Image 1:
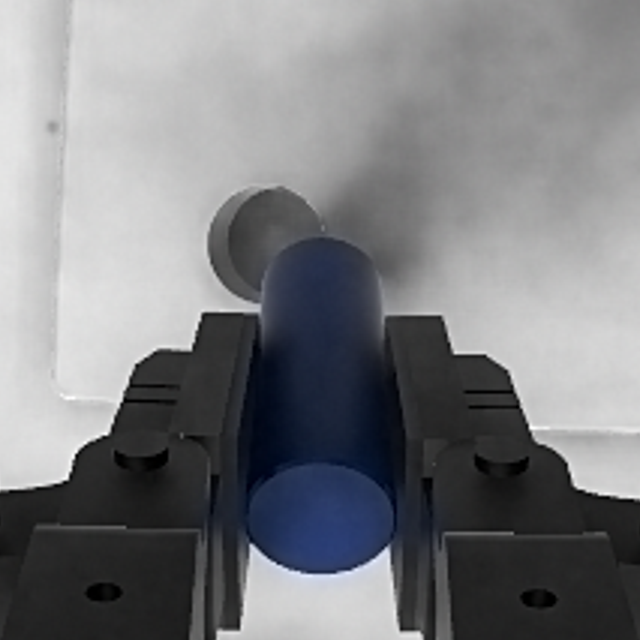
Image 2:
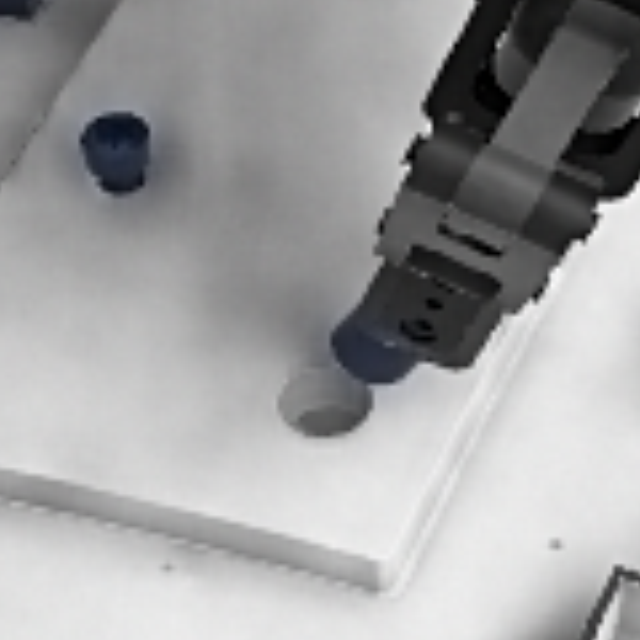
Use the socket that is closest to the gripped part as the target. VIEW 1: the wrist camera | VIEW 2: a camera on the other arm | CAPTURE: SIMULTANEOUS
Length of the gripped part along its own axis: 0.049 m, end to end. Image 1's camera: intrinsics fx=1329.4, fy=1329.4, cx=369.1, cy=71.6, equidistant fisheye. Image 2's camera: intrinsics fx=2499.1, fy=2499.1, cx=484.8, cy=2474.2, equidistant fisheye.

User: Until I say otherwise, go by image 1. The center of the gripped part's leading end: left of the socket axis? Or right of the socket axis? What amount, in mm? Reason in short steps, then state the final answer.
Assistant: Leading end at [322, 288], socket at [266, 244]
Gap along the axis ≈ 7.6 mm
Pushed straight in, it lands at [329, 285]
Its miss has a component of 63.1 px right
Scale that way ≈ 7.0 px/mm
Offset = 63.1 / 7.0 = 9.0 mm
Final answer: 9.0 mm right
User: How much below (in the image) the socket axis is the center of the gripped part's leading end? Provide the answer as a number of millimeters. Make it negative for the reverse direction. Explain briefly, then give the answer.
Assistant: Leading end at [322, 288], socket at [266, 244]
Gap along the axis ≈ 7.6 mm
Pushed straight in, it lands at [329, 285]
Its miss has a component of 40.5 px down in the image
Scale that way ≈ 7.05 px/mm
Offset = 40.5 / 7.05 = 5.7 mm
Final answer: 5.7
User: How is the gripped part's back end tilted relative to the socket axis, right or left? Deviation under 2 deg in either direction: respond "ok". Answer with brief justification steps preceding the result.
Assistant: Leading end at [322, 288]
30 mm back along its center line: [321, 416]
If it were straight, that would be at [286, 304]
The difference has a component of 30.1 px right
At about 8.67 px/mm, that's 30.1 / 8.67 = 3.5 mm
Its back end leans asin(3.5 / 30) = 7° that way, so its leading end points left
Final answer: Right
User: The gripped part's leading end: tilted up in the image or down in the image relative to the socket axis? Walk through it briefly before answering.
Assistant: Leading end at [322, 288]
30 mm back along its center line: [321, 416]
If it were straight, that would be at [286, 304]
The difference has a component of 115.1 px down in the image
At about 8.64 px/mm, that's 115.1 / 8.64 = 13.3 mm
Its back end leans asin(13.3 / 30) = 26° that way, so its leading end points up in the image
Final answer: Up
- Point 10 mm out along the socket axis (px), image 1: [253, 246]
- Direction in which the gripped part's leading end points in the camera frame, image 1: [-0.03, -0.35, 0.94]
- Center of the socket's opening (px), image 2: [324, 401]
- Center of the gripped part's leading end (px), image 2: [370, 351]
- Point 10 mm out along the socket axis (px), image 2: [322, 372]
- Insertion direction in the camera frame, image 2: [-0.02, -0.21, 0.98]
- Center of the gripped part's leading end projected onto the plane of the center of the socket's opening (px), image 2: [371, 374]
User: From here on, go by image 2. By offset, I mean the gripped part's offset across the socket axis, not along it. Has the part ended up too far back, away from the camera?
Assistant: Yes
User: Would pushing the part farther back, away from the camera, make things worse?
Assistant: Yes
